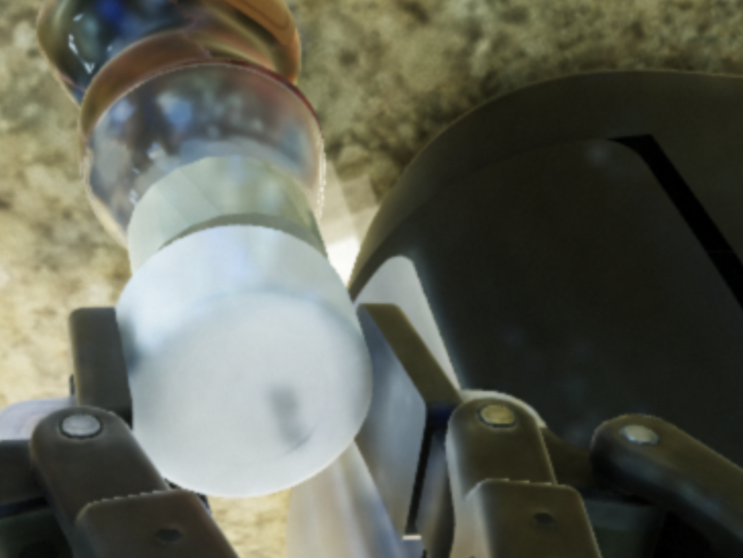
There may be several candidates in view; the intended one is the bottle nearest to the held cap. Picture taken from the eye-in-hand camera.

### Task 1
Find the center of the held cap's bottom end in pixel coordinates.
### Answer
(232, 336)

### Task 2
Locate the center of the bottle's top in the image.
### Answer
(234, 291)

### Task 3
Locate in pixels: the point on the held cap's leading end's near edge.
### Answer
(205, 228)

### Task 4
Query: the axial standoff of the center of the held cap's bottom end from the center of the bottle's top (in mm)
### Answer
13.7 mm

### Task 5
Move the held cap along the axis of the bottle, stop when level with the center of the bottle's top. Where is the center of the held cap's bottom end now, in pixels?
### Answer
(220, 281)

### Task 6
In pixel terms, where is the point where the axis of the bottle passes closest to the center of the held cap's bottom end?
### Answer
(248, 346)

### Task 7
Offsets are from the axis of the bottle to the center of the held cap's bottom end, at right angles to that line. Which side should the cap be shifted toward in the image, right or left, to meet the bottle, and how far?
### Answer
Right, 2.2 mm

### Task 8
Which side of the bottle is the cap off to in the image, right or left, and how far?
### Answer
Left, 2.2 mm

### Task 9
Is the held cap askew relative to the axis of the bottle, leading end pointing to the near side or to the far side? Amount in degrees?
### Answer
Far side, 15.1 degrees

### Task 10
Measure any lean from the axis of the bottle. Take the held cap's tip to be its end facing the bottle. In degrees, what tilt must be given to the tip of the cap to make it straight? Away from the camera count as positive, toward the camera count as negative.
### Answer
-15.1°

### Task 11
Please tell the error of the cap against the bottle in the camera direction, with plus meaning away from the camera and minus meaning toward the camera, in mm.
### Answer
-3.2 mm
